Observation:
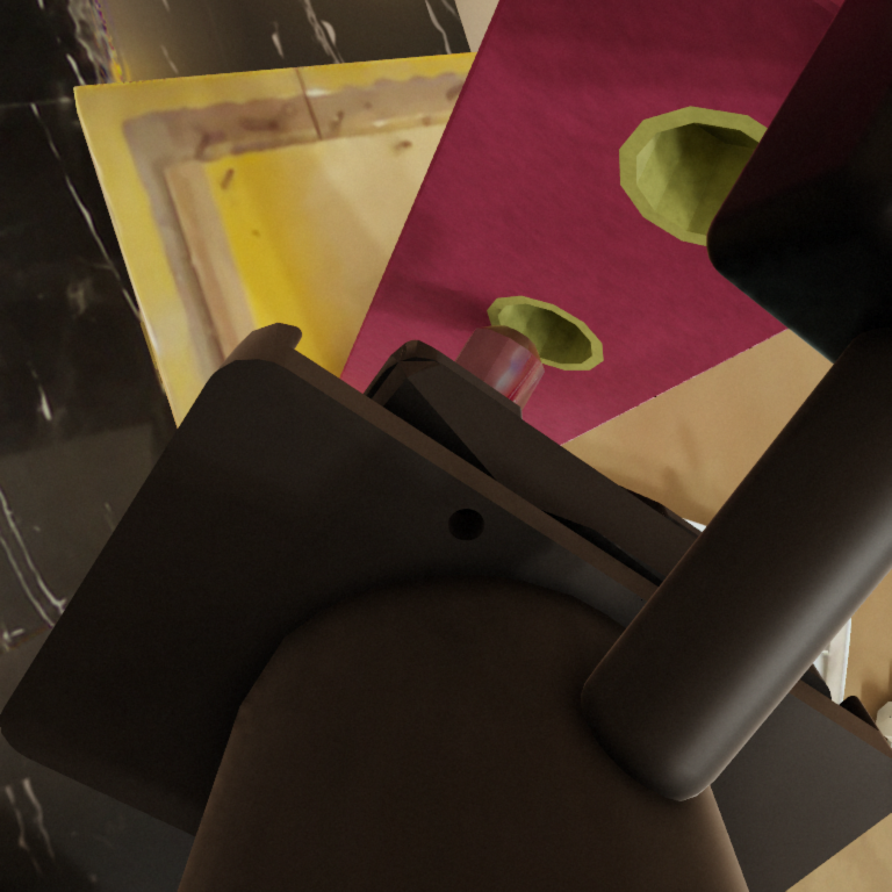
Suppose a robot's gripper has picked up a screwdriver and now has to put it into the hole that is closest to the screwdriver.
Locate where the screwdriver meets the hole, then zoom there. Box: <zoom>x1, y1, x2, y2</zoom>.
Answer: <zoom>350, 190, 610, 450</zoom>
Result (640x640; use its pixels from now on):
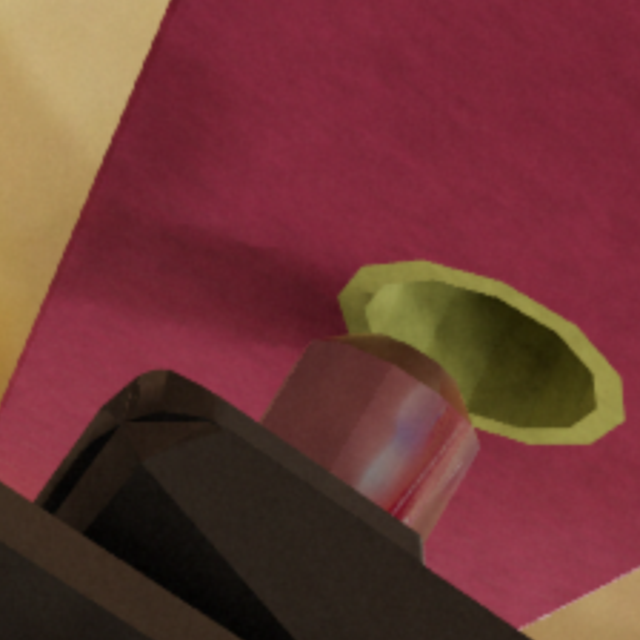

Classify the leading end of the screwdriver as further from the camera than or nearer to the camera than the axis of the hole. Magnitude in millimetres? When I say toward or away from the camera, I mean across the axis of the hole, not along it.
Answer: 0 mm

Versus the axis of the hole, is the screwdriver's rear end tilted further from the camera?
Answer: Yes

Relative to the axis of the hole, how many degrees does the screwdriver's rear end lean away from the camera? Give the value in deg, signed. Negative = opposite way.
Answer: 8

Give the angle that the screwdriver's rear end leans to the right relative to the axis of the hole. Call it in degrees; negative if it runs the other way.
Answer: -5

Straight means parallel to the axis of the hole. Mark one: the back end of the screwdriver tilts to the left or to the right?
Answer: left

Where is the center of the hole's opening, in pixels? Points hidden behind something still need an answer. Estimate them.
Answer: [479, 357]

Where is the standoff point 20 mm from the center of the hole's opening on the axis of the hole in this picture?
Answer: [401, 521]

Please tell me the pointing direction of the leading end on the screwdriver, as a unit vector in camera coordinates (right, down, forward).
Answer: [0.51, -0.85, 0.15]

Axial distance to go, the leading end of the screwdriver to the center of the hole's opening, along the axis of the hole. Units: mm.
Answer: 4 mm

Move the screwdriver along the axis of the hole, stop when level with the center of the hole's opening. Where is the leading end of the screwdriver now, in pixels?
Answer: [427, 330]

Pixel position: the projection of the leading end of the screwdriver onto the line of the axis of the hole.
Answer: [462, 393]
